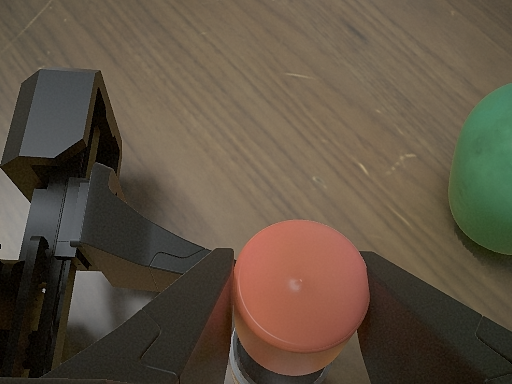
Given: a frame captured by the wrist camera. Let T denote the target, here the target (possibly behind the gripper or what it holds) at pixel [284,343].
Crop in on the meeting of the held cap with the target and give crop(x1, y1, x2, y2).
crop(190, 154, 420, 384)
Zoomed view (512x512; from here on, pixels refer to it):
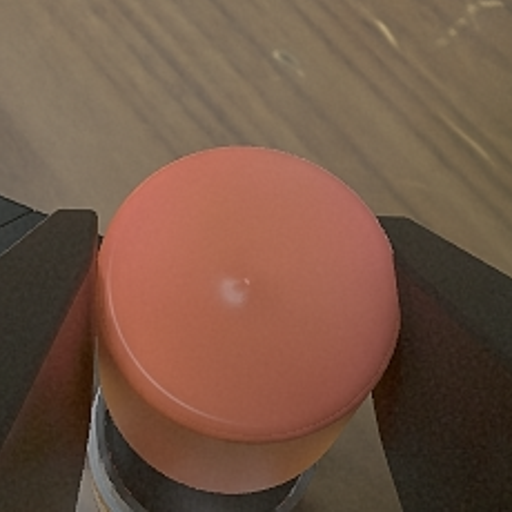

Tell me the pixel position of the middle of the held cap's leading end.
[227, 358]

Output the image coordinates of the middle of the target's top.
[209, 420]

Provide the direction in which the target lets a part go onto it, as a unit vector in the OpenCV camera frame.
[-0.04, 0.40, 0.91]

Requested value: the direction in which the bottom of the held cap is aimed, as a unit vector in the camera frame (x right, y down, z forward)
[-0.01, 0.49, 0.87]

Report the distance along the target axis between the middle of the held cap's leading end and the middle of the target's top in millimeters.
Can't tell exactly from nearly end-on: about 0 to 12 mm. A look from the side would settle it.

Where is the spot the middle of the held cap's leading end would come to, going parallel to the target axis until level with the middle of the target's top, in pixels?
[222, 364]

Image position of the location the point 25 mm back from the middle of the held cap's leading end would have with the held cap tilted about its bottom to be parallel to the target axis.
[257, 307]

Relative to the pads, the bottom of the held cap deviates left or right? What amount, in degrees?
Right, 0.7°

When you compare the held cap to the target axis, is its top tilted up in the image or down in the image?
Up

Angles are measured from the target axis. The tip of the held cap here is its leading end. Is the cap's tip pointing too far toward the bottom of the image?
Yes

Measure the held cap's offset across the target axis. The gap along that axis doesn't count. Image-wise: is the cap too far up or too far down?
Too far up

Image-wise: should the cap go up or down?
Down
